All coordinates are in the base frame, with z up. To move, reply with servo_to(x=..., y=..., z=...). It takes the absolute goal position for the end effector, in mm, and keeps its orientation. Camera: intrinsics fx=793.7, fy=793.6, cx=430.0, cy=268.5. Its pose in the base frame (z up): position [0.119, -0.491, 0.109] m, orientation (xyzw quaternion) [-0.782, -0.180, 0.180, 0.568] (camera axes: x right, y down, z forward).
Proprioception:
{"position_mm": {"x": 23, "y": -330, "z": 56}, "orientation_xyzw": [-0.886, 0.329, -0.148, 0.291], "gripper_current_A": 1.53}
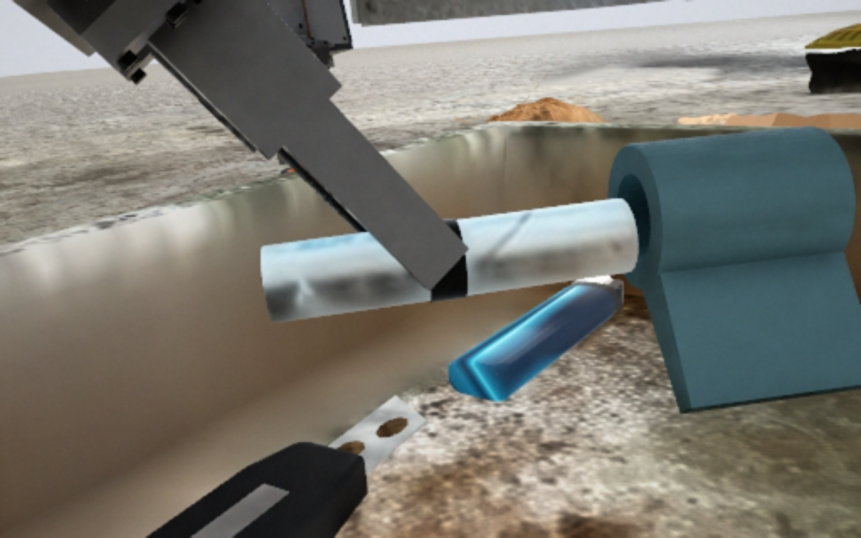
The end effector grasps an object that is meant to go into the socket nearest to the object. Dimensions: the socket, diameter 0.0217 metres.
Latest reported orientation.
[-0.886, 0.329, -0.148, 0.291]
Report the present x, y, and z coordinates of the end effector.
{"x": 23, "y": -330, "z": 56}
